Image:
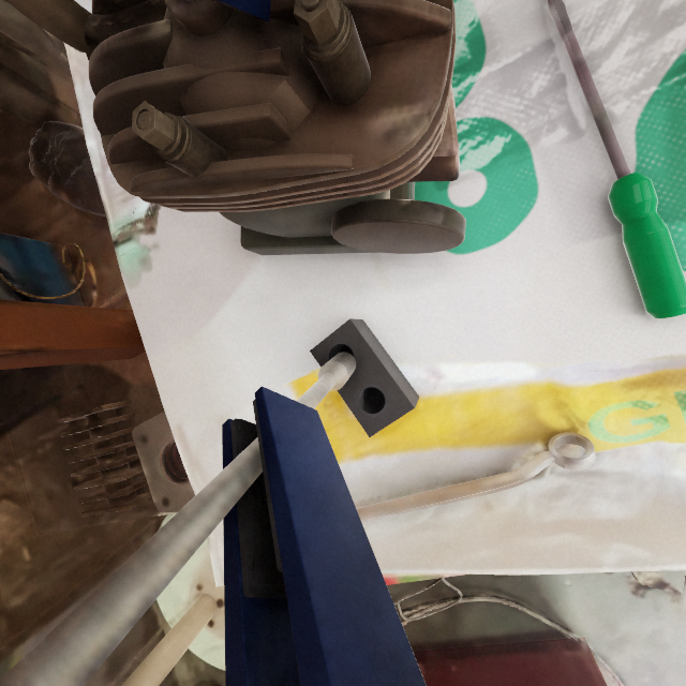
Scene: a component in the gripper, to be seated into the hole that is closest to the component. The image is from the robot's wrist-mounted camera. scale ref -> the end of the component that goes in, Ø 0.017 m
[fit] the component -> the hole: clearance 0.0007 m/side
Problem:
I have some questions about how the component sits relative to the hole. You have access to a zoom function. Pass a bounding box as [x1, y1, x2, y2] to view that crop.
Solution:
[290, 310, 400, 420]
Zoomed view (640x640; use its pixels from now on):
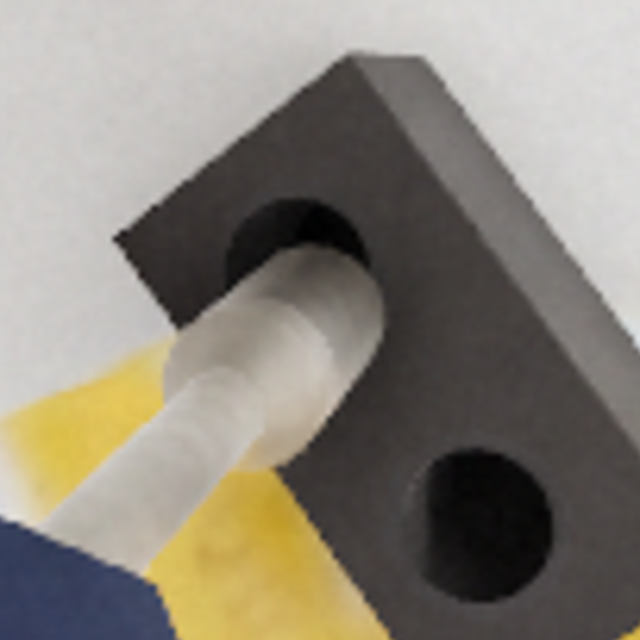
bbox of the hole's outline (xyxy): [224, 197, 369, 349]

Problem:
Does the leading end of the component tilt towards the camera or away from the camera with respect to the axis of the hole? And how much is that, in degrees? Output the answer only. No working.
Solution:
3 degrees away
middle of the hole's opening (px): [296, 273]
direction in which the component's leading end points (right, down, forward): [0.21, -0.16, 0.96]
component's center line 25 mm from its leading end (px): [265, 365]
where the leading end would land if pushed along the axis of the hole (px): [322, 311]
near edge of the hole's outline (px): [366, 250]

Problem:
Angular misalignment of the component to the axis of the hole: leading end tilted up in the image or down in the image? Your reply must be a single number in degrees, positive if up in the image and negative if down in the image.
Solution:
8

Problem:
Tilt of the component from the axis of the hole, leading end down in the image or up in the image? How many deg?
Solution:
8 degrees up
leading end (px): [315, 313]
